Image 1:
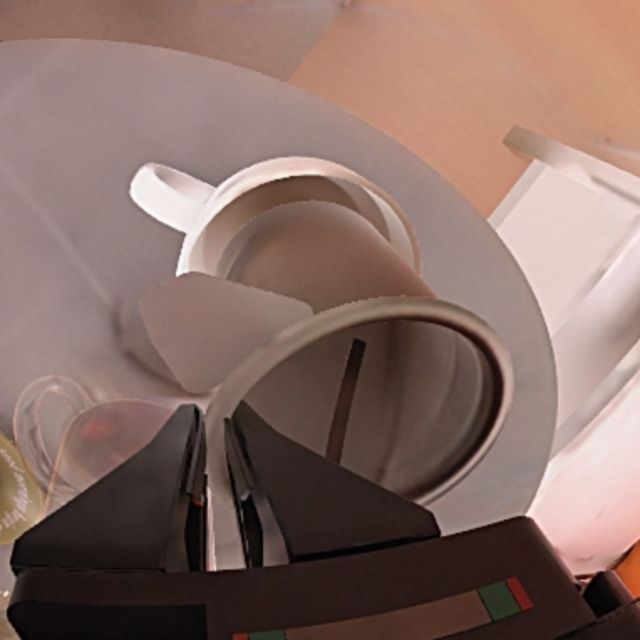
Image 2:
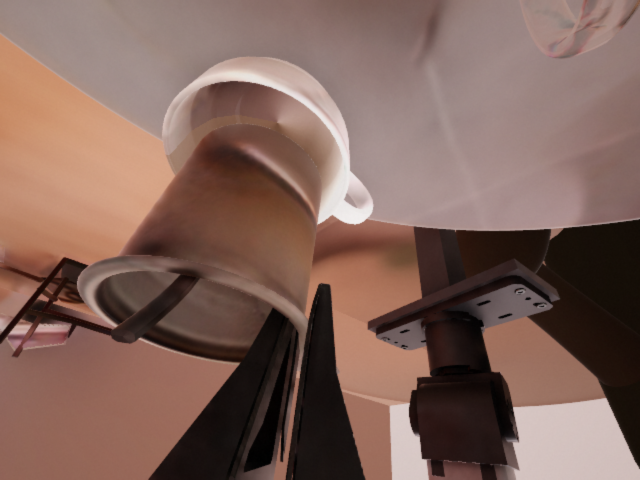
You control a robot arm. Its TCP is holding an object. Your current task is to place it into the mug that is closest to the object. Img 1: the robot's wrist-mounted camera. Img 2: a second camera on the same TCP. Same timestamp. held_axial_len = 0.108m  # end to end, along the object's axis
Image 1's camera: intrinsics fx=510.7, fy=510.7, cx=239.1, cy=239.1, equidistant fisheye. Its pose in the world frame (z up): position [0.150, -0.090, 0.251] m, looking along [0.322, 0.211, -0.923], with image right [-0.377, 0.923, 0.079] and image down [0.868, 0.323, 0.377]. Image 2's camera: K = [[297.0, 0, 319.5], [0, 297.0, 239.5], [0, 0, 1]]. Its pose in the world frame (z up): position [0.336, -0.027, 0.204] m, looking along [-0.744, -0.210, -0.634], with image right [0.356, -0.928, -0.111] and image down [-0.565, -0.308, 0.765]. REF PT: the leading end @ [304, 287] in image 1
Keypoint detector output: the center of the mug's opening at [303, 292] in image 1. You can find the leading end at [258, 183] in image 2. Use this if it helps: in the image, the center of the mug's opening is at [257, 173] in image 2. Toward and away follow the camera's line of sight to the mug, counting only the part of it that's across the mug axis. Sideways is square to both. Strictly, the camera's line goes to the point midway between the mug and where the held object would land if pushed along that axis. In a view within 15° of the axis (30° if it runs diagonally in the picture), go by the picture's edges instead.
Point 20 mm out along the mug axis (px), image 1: [314, 318]
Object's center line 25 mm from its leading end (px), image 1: [318, 321]
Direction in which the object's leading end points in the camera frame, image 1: [-0.08, -0.39, 0.92]
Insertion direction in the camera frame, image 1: [-0.08, -0.38, 0.92]
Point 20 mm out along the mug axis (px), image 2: [247, 197]
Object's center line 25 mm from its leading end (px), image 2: [246, 215]
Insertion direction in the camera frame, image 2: [0.11, -0.77, 0.63]
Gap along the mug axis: 4 mm
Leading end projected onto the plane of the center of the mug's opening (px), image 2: [260, 179]
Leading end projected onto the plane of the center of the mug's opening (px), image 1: [302, 283]

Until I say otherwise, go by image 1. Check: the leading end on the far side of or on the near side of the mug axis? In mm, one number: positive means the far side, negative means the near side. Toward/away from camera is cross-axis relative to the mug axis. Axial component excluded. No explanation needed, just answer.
-4

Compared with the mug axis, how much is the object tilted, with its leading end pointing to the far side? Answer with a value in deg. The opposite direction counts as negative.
-0.7

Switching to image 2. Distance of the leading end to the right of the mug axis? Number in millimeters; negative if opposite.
+3

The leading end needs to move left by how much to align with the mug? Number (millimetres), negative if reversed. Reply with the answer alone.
+3
